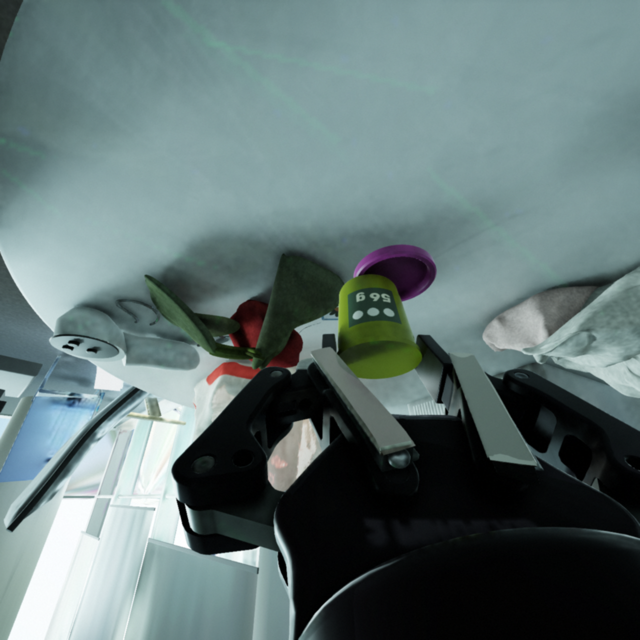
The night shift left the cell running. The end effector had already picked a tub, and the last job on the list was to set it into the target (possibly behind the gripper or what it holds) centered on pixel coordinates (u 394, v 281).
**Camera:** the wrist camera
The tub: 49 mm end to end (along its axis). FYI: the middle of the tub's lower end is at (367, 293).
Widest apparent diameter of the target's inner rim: 70 px
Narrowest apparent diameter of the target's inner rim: 42 px
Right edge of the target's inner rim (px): (430, 275)
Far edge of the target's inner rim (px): (395, 300)
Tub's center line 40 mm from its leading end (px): (373, 347)
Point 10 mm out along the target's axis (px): (396, 294)
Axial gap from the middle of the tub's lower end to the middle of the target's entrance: 2 mm
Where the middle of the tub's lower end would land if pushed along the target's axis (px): (367, 290)
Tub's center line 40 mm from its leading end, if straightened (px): (373, 349)
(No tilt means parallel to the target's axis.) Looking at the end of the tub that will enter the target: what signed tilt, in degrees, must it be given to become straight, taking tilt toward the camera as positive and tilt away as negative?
3°
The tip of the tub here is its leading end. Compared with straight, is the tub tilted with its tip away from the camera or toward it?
It's tilted with its tip away from the camera.
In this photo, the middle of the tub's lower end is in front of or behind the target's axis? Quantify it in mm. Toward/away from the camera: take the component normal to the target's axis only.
Behind, 5 mm
